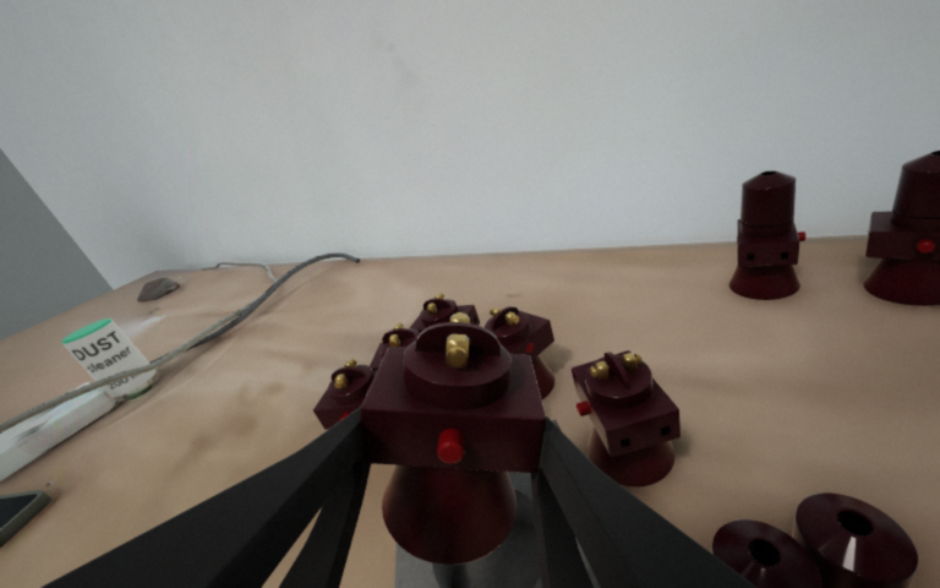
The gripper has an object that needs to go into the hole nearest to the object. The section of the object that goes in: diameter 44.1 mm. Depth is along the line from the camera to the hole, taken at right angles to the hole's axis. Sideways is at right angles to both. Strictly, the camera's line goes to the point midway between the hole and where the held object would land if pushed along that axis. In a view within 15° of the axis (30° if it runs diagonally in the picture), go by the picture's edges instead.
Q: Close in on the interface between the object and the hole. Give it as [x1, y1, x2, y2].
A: [290, 130, 740, 580]
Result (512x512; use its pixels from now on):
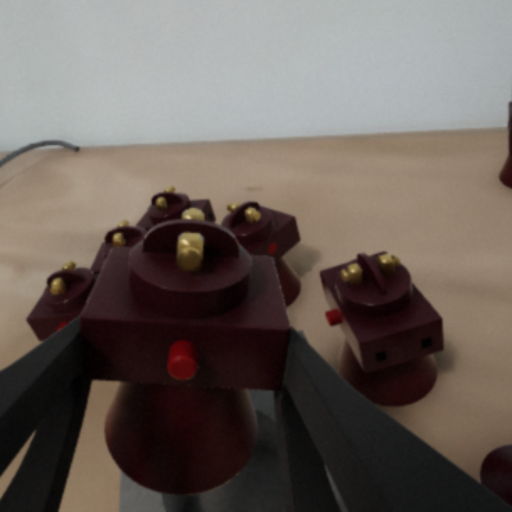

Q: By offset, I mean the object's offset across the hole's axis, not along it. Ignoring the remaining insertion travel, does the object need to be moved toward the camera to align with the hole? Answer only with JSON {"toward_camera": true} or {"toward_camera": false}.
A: {"toward_camera": false}

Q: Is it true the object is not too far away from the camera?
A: Yes

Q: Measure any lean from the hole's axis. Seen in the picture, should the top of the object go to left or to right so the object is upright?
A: left

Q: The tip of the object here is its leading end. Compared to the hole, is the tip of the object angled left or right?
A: Left.

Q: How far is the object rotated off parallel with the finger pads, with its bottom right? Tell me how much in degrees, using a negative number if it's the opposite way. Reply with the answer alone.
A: 0

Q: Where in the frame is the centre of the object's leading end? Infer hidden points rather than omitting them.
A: (181, 420)

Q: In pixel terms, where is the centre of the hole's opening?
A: (225, 468)

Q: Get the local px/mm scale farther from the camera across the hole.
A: 2.9

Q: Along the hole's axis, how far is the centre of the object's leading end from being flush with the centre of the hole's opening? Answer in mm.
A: 34 mm

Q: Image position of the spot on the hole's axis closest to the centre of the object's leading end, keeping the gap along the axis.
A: (195, 403)

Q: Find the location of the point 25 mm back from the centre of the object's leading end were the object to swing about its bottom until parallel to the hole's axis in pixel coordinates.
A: (153, 361)
